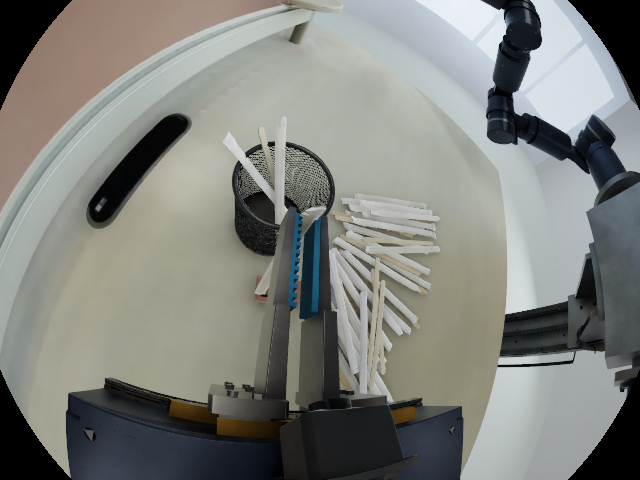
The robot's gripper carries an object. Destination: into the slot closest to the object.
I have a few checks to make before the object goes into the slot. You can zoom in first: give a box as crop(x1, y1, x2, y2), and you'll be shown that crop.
crop(220, 240, 320, 340)
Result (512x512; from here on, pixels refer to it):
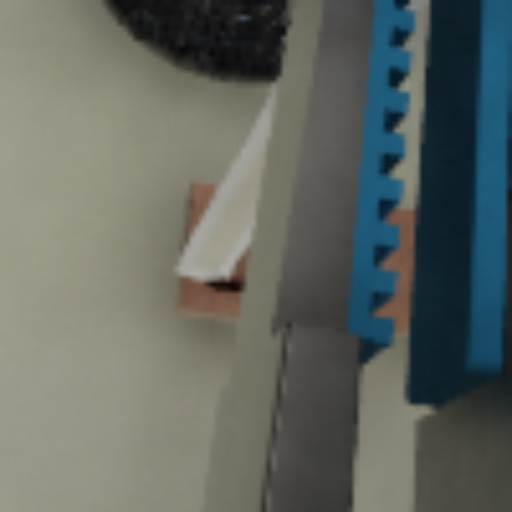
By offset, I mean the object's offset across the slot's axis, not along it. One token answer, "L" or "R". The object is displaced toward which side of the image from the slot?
L
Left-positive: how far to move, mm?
-7 mm
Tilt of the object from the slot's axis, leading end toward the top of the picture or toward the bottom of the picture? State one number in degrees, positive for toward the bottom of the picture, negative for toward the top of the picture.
9
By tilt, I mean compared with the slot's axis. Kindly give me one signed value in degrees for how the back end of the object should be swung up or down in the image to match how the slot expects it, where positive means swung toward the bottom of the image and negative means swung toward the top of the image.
+9°
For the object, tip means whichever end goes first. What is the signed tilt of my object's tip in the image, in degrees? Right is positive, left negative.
-4°
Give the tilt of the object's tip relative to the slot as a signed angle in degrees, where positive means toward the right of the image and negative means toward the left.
-4°
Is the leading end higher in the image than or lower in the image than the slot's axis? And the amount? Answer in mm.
0 mm
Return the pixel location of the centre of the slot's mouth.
(231, 282)
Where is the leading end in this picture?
(201, 274)
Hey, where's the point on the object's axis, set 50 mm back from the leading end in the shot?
(254, 191)
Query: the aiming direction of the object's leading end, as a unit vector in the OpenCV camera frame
[-0.39, 0.46, 0.80]
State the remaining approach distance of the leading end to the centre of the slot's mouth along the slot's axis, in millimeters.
Unclear from nearly end-on: roughly 0 to 19 mm. A side view would settle it.
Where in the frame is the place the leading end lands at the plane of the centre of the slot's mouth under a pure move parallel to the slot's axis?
(196, 279)
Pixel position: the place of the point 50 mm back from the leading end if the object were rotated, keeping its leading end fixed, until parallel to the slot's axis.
(232, 238)
